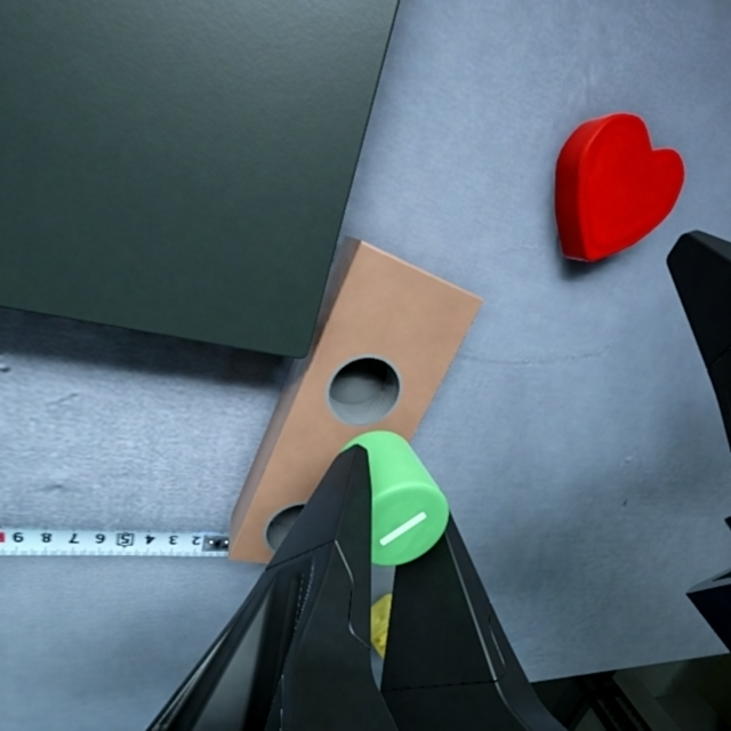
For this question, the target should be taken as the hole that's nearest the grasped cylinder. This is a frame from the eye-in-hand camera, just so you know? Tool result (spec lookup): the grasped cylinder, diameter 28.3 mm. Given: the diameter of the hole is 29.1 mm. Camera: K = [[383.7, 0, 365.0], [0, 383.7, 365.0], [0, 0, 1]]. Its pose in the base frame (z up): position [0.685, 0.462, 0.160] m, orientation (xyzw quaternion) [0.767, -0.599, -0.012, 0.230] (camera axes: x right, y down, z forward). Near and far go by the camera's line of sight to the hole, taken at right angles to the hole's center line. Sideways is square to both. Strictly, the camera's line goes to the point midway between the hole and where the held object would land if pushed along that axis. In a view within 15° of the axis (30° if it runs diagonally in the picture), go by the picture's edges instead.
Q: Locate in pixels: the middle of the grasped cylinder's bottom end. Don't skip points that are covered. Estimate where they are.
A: (372, 466)
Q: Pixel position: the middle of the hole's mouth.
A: (364, 391)
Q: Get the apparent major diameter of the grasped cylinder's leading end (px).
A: 85
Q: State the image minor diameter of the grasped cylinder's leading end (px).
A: 66
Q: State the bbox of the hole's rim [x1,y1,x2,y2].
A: [328, 357, 399, 423]
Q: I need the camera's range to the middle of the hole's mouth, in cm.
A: 15.3 cm
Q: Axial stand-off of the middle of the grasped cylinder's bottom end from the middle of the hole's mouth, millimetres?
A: 30.3 mm
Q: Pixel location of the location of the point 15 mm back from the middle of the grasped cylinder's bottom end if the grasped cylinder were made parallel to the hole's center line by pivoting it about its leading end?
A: (385, 496)
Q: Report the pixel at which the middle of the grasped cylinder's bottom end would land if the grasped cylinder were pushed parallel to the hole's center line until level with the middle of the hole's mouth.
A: (352, 421)
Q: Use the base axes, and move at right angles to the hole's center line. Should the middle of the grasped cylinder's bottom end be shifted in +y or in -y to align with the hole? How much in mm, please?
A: 1.5 mm -y
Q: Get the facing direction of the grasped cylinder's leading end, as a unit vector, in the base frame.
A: [-0.01, 0.02, -1.00]
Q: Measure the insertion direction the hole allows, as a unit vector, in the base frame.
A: [0.00, 0.00, -1.00]
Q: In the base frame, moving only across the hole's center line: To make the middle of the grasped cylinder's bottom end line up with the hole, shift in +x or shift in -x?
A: +x
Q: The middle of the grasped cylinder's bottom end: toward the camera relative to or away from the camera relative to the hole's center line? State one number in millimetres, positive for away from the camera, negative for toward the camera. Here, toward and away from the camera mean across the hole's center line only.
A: +9.5
